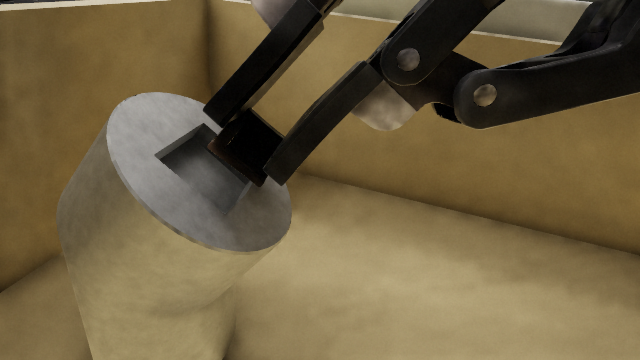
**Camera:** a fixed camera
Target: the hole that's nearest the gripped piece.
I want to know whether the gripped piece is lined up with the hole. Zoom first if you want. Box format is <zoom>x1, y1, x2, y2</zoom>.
<zoom>100, 20, 340, 260</zoom>
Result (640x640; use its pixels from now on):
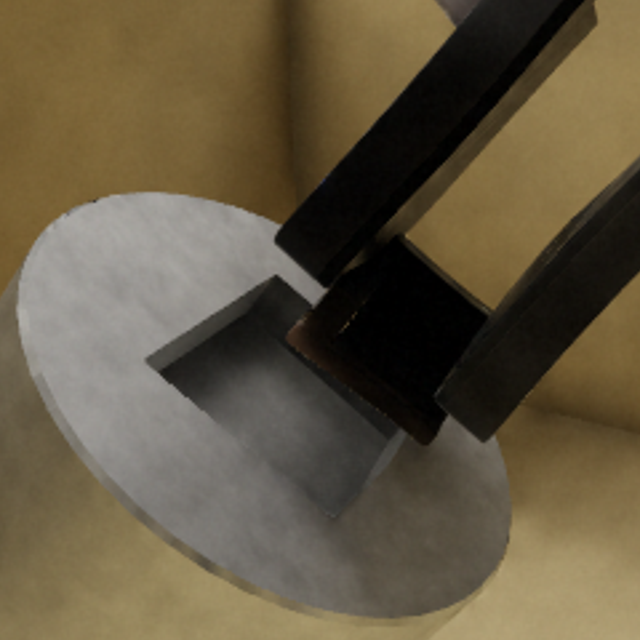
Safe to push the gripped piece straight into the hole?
No. Tilt the gripped piece's back end 12 degrees nearer to the camera, pivoting on its leading end. Turn it 6 degrees clockwise, as seen from its back end. Shift the gripped piece 3.8 mm to the left and 4.9 mm nearer to the camera. Then push it straight in.
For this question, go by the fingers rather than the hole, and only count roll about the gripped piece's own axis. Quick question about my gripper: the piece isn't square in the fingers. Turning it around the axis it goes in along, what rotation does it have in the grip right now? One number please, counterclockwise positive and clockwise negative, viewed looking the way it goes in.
5°
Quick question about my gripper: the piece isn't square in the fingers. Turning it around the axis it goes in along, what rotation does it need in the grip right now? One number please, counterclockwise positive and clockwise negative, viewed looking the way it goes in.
-5°
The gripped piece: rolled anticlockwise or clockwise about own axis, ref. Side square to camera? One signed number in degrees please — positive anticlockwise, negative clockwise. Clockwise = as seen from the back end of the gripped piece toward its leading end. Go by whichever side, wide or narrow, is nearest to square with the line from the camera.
4
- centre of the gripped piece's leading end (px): (375, 366)
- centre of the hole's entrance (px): (304, 388)
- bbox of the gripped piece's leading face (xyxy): [282, 288, 449, 454]
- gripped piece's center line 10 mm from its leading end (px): (436, 295)
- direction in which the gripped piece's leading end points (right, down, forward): [-0.67, 0.70, 0.24]
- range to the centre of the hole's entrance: 11.0 cm
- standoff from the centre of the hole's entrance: 4.5 mm
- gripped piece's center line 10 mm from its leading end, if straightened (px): (433, 302)
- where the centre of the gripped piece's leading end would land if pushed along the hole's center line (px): (351, 393)
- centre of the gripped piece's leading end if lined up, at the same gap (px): (329, 360)
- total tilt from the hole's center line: 12 degrees
